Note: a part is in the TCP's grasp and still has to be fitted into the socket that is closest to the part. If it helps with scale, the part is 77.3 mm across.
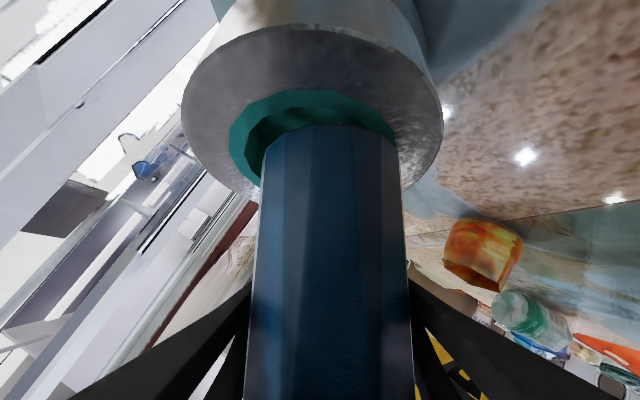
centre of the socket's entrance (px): [312, 164]
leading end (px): [330, 170]
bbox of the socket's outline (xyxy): [243, 107, 380, 197]
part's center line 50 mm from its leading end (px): [329, 256]
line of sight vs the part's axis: 57°
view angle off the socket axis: 51°
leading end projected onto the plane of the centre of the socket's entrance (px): [330, 165]

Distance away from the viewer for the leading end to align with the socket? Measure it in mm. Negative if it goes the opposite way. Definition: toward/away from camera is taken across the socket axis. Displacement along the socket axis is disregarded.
0

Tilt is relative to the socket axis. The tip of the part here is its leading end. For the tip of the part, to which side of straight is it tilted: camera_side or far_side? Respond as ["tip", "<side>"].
["tip", "camera_side"]

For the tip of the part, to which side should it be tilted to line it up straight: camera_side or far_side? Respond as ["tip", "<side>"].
["tip", "far_side"]
